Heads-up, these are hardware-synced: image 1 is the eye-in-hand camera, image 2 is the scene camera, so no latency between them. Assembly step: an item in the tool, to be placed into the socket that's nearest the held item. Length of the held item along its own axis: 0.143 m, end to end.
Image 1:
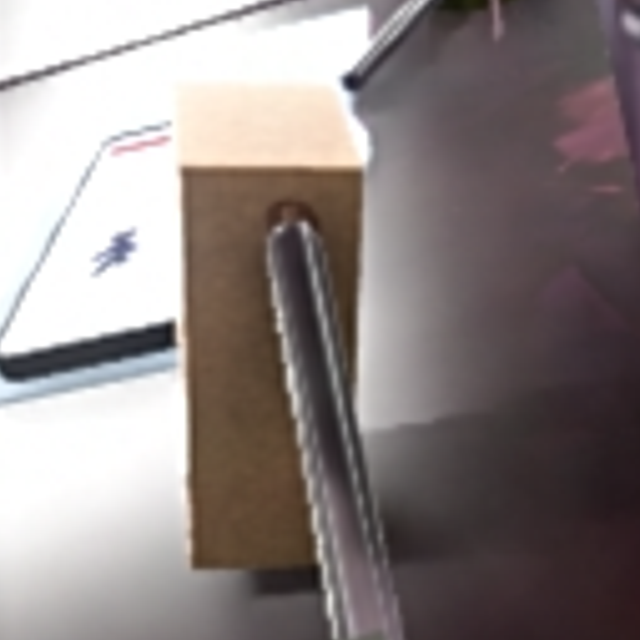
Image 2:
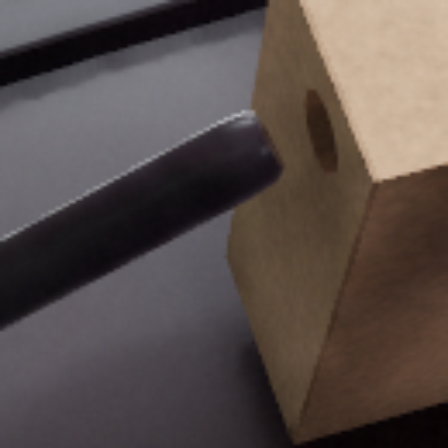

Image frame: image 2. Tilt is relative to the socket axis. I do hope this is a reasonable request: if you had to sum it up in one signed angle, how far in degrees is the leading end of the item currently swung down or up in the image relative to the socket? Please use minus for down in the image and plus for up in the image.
+14°
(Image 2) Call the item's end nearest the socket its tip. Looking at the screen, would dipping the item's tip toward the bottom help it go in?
Yes
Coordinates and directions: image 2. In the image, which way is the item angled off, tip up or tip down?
Tip up
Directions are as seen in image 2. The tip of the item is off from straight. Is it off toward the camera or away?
toward
